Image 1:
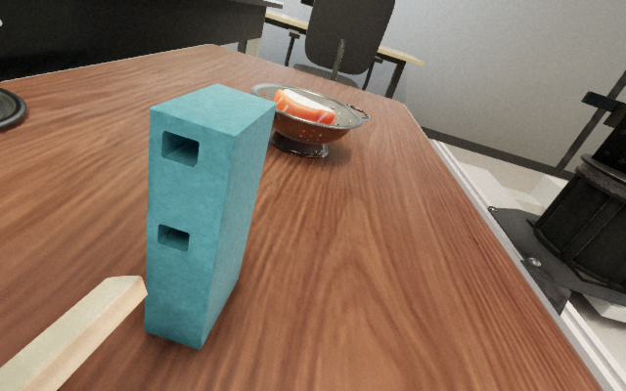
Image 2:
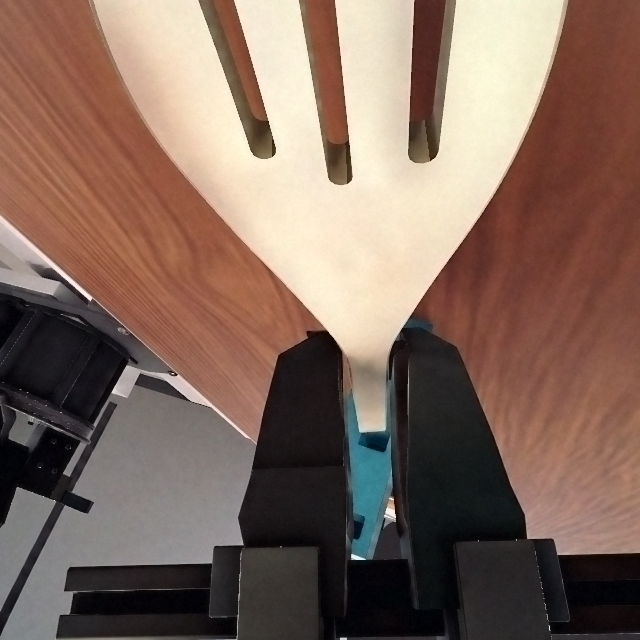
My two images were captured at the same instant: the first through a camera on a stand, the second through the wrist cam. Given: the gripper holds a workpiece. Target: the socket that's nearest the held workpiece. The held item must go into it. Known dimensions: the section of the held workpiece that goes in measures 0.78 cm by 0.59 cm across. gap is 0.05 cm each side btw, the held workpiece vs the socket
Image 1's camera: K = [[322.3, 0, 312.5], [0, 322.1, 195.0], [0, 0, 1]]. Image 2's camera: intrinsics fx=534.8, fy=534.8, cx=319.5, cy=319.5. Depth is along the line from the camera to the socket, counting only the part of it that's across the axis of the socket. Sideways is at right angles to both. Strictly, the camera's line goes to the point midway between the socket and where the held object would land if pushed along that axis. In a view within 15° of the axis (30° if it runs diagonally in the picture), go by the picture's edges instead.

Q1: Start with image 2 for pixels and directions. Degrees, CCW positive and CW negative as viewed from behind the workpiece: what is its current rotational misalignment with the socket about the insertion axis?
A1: 20.4°
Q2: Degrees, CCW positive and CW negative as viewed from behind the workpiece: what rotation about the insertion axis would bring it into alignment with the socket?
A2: -20.4°
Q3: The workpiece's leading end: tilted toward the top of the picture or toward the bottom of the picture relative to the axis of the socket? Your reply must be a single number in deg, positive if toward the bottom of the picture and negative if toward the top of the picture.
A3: -3.9
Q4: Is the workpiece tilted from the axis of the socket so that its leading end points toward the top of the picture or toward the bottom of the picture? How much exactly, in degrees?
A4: 3.9 degrees up
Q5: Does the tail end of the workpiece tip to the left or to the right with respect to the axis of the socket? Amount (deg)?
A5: 0.6 degrees right
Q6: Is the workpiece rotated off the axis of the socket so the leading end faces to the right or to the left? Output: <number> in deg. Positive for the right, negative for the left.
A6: -0.6
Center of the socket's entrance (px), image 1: (173, 238)
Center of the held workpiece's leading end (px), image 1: (130, 284)
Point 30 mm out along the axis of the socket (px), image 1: (88, 328)
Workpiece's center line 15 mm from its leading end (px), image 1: (73, 337)
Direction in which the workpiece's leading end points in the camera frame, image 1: [0.17, -0.39, 0.90]
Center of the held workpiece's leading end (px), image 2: (371, 422)
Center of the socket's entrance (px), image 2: (374, 438)
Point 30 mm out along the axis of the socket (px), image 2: (370, 409)
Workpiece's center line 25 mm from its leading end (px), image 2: (369, 400)
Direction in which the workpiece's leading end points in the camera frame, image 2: [0.12, 0.39, 0.91]
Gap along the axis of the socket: 0.0178 m
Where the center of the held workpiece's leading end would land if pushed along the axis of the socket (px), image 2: (374, 438)
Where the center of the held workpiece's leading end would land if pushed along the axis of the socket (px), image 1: (173, 238)
